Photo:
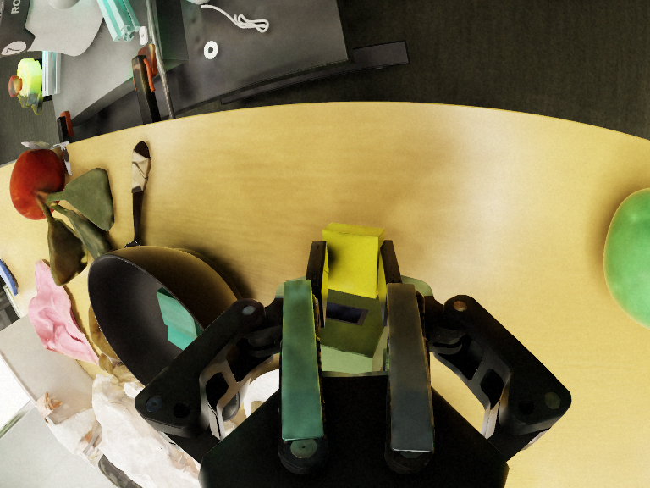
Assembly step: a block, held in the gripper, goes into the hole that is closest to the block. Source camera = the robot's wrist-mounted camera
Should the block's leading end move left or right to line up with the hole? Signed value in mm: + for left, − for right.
10
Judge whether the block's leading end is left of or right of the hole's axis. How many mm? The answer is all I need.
10 mm right
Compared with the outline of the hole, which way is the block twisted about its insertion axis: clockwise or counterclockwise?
It's twisted clockwise.
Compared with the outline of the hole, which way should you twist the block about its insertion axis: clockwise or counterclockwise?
Twist it counterclockwise.
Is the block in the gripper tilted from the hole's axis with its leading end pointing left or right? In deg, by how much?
1 degree right
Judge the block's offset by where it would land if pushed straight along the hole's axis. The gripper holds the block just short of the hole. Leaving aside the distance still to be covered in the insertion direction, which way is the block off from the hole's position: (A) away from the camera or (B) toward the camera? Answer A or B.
B
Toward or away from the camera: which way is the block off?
Toward the camera
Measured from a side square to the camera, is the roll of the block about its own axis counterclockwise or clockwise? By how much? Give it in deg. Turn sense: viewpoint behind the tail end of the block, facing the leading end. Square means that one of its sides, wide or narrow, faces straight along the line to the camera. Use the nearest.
23 degrees clockwise
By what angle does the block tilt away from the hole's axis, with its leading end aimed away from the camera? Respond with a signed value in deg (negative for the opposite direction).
-1
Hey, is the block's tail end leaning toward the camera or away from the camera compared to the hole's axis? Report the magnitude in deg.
1 degree away
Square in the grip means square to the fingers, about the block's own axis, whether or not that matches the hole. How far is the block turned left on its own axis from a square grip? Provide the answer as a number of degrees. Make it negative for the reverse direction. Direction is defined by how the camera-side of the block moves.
24
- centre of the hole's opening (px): (335, 311)
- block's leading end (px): (353, 288)
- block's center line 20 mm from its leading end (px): (353, 253)
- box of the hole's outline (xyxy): [306, 300, 363, 323]
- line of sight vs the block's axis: 58 degrees
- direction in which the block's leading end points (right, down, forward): [0.04, 0.92, 0.40]
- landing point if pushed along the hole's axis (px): (352, 318)
